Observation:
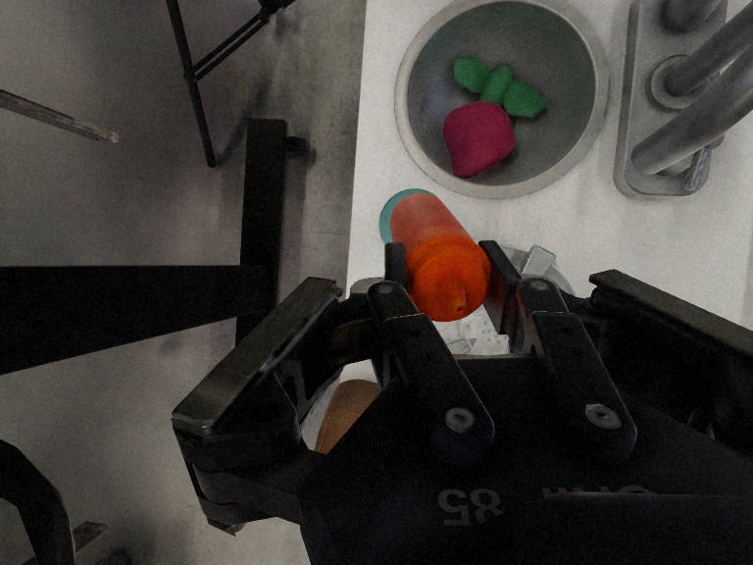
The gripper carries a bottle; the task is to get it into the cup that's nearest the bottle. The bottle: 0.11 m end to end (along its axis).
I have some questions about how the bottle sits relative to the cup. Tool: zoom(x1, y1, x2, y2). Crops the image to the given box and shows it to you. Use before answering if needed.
zoom(240, 0, 590, 350)
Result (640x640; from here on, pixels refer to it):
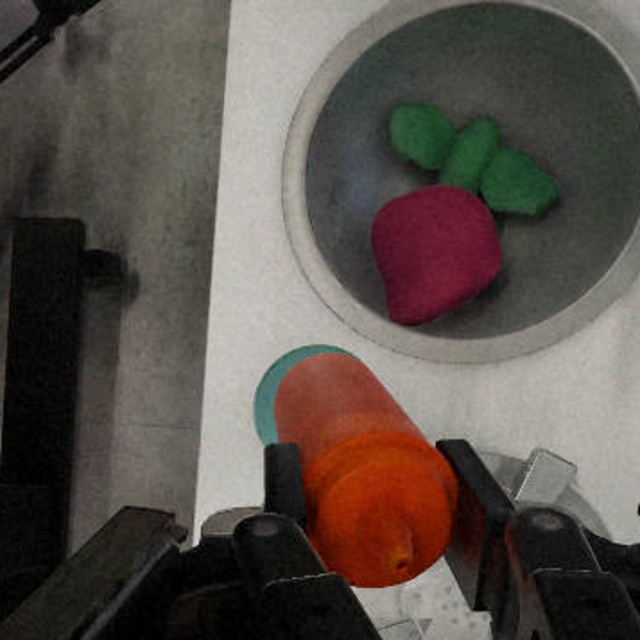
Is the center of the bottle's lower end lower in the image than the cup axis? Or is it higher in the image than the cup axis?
Lower
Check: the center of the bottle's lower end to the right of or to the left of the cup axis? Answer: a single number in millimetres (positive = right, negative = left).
6.4
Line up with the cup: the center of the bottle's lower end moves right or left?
Left
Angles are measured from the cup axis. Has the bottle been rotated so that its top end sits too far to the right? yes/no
yes
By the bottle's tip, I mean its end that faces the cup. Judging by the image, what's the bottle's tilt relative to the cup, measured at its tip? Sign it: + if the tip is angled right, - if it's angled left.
-10°
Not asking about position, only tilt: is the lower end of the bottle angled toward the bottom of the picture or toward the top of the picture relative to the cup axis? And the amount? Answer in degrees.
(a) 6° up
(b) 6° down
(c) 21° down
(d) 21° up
d
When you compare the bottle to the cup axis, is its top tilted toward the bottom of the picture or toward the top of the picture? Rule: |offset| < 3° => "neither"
Down
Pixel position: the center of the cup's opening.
[316, 409]
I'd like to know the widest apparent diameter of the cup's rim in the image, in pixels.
125
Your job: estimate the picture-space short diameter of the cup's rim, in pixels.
121
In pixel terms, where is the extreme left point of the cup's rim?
[255, 410]
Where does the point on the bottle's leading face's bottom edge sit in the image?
[325, 458]
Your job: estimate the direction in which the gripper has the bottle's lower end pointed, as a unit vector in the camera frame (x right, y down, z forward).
[-0.02, -0.40, 0.92]
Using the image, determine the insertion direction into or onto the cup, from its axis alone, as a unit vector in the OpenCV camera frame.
[0.16, -0.04, 0.99]
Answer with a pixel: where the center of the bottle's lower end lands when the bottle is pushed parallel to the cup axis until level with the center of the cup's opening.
[334, 419]
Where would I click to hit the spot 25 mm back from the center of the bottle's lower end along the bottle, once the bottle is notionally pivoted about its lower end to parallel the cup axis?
[322, 396]
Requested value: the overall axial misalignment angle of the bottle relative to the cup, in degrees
24
